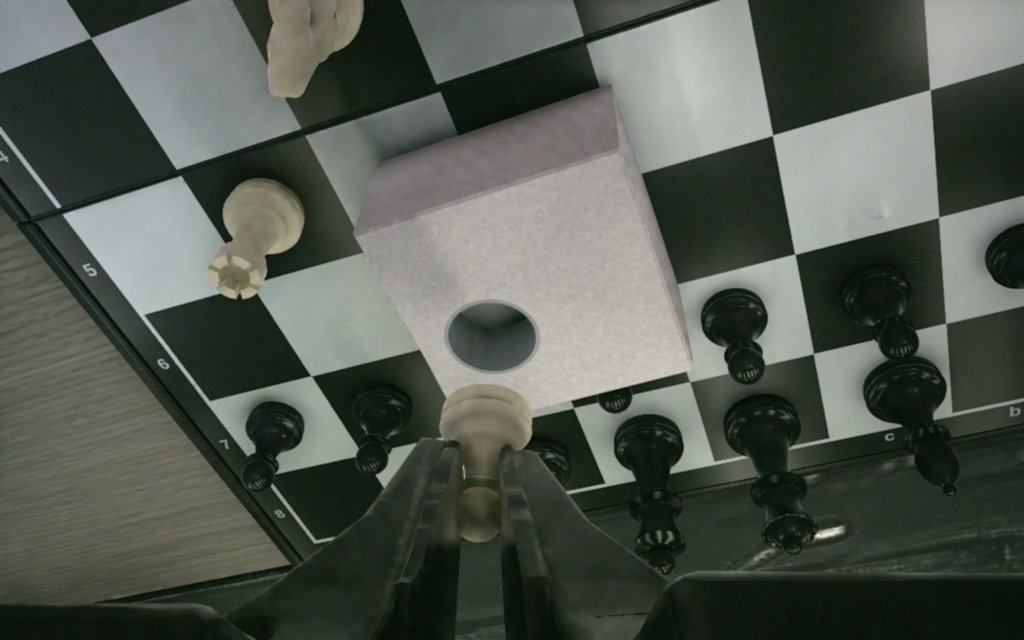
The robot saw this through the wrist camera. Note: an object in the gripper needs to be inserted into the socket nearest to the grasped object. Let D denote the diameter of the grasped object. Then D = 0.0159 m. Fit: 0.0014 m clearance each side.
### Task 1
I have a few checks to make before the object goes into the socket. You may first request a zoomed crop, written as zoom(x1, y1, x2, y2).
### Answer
zoom(270, 80, 810, 620)
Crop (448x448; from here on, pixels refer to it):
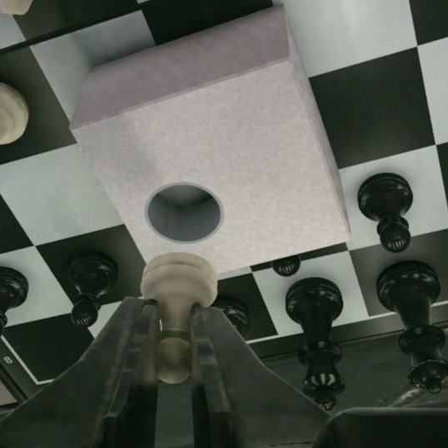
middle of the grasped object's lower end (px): (180, 273)
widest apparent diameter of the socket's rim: 73 px
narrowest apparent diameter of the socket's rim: 56 px
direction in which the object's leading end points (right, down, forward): [0.05, -0.74, 0.67]
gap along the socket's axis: 31.9 mm
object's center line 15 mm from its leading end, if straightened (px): (175, 326)
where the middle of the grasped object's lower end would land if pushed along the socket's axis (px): (188, 183)

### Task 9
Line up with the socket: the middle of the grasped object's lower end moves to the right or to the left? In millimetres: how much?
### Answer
0.3 mm left

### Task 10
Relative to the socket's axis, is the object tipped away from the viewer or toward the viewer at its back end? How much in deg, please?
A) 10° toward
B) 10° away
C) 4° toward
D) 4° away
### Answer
B

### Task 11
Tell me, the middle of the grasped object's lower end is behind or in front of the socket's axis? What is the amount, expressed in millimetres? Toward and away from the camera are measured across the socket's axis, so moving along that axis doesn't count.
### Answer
9.9 mm in front
